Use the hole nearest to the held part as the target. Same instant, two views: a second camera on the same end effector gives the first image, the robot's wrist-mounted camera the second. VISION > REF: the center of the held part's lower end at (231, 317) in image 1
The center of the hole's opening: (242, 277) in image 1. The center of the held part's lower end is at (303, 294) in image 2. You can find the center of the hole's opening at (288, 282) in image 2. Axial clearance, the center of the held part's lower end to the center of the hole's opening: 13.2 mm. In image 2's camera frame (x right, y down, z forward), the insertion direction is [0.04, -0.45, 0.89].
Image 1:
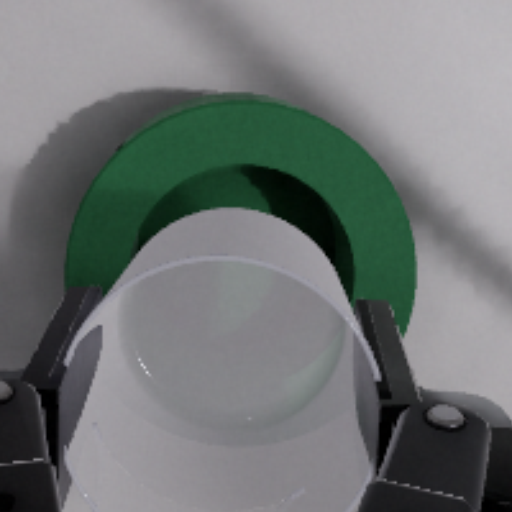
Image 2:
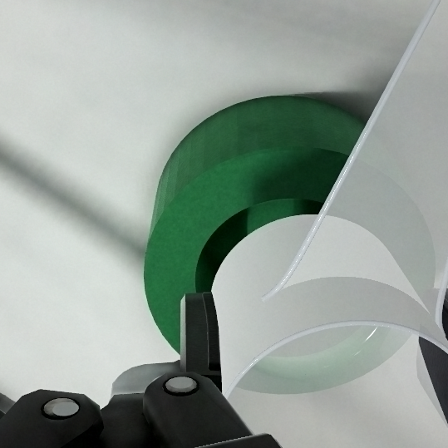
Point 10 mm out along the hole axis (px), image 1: (244, 288)
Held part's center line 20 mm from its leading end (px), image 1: (227, 351)
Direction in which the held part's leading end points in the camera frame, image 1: [0.03, -0.12, 0.99]
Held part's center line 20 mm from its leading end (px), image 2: (319, 344)
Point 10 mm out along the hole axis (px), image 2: (291, 304)
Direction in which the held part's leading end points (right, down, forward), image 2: [-0.03, -0.42, 0.91]
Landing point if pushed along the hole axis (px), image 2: (298, 265)
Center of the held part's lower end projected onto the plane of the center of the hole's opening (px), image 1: (229, 299)
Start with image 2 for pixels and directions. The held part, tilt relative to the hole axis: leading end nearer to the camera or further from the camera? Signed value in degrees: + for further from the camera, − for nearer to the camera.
+1
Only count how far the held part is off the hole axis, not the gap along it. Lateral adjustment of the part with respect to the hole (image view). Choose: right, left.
Left
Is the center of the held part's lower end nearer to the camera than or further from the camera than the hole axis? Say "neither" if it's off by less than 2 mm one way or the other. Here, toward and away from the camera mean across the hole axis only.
Nearer
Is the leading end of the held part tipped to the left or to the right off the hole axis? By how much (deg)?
4° left
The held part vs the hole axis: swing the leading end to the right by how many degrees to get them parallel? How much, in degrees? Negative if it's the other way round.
+4
